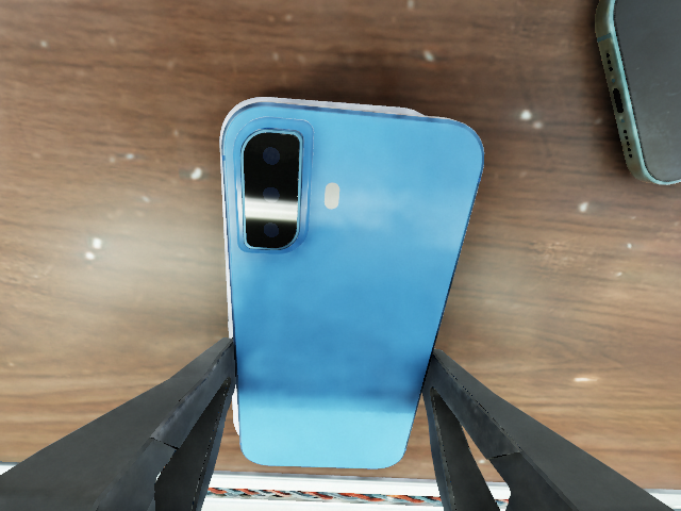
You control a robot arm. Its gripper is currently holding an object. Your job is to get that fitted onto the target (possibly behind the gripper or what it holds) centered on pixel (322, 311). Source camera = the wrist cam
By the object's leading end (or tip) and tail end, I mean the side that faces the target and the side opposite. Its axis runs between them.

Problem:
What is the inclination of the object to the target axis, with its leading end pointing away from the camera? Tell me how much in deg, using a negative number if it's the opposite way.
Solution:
-6
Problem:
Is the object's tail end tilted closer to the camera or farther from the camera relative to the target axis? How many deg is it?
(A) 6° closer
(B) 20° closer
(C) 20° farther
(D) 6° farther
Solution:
D
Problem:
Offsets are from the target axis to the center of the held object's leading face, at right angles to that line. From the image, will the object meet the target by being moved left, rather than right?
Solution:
Yes
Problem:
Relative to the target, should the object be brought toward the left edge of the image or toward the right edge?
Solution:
It should be brought toward the left edge.
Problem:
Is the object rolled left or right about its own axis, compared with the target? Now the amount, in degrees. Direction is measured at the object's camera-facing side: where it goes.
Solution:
1° right
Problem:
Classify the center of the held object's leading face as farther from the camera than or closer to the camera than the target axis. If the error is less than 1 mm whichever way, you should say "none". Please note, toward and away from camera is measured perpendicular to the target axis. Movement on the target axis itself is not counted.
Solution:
none
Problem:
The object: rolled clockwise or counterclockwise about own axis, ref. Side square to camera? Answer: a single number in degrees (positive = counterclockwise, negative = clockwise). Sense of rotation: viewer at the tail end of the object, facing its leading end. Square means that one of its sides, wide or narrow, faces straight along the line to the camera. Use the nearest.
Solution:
-6
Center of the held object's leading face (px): (335, 325)
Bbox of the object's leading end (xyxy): [225, 95, 485, 454]
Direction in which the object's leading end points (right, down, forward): [-0.02, -0.45, 0.89]
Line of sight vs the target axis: 30°
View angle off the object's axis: 38°
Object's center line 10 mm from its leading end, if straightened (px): (336, 341)
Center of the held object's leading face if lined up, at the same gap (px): (321, 325)
